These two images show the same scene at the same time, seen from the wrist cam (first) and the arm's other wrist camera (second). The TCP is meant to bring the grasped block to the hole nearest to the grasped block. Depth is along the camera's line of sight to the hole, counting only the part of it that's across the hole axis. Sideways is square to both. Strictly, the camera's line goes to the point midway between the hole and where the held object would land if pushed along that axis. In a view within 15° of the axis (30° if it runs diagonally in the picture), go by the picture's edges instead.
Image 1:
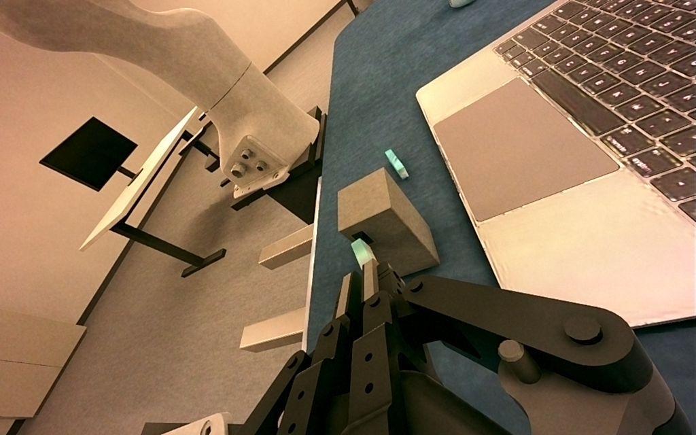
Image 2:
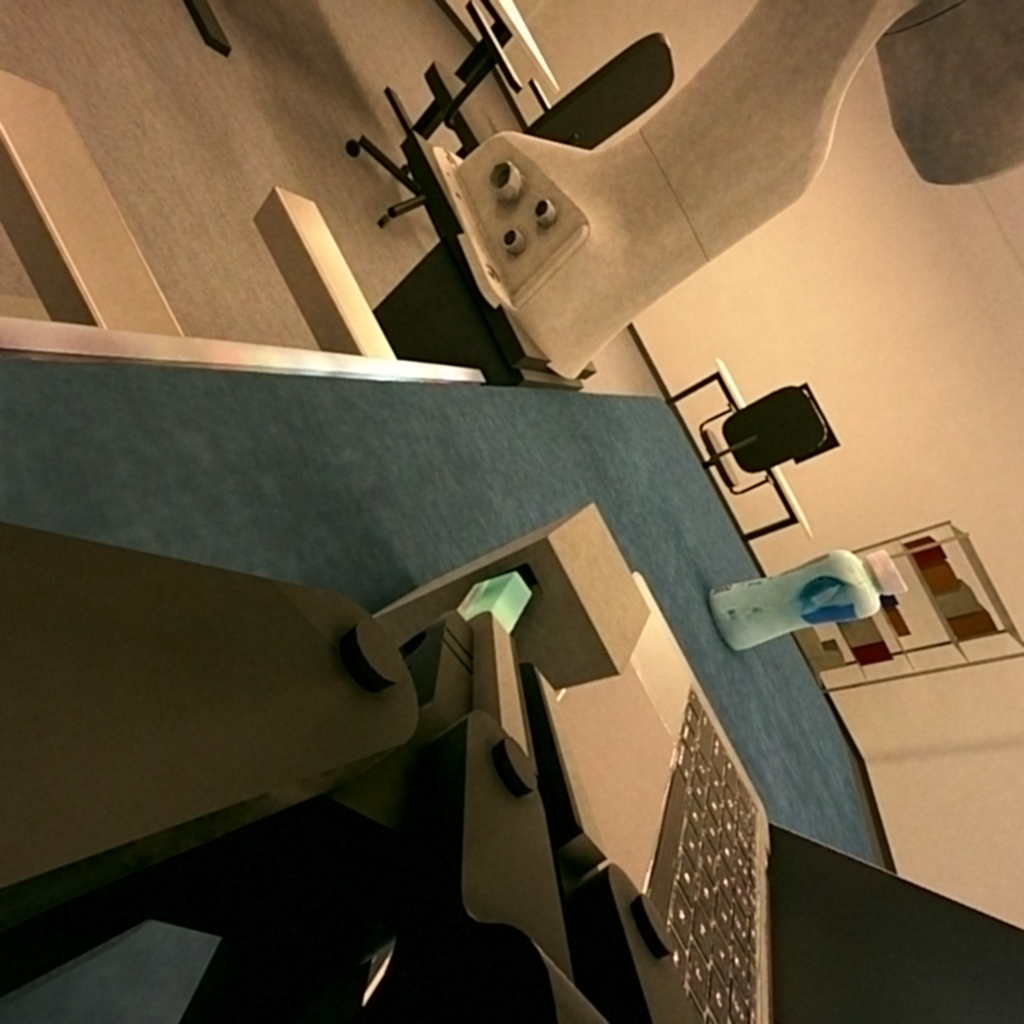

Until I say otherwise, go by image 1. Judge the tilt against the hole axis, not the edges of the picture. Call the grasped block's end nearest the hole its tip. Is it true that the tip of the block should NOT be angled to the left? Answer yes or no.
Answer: yes
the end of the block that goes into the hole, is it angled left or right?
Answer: left
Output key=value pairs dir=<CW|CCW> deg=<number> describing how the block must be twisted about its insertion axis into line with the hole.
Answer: dir=CCW deg=3
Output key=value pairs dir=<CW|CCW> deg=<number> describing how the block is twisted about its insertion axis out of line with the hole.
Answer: dir=CW deg=3
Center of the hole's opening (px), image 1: x=362, y=238
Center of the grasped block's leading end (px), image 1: x=360, y=245
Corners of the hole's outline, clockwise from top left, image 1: x=350, y=235, x=362, y=230, x=374, y=241, x=363, y=246
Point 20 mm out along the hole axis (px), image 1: x=365, y=264
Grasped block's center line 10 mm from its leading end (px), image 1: x=365, y=256
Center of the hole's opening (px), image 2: x=511, y=587
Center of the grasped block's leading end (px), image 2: x=503, y=588
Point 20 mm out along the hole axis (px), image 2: x=471, y=620
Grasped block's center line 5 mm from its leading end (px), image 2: x=494, y=601
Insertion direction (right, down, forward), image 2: [0.45, -0.24, 0.86]
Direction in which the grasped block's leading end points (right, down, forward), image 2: [0.39, -0.50, 0.77]
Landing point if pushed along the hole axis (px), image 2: x=512, y=580
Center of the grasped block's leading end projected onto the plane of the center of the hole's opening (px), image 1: x=359, y=238
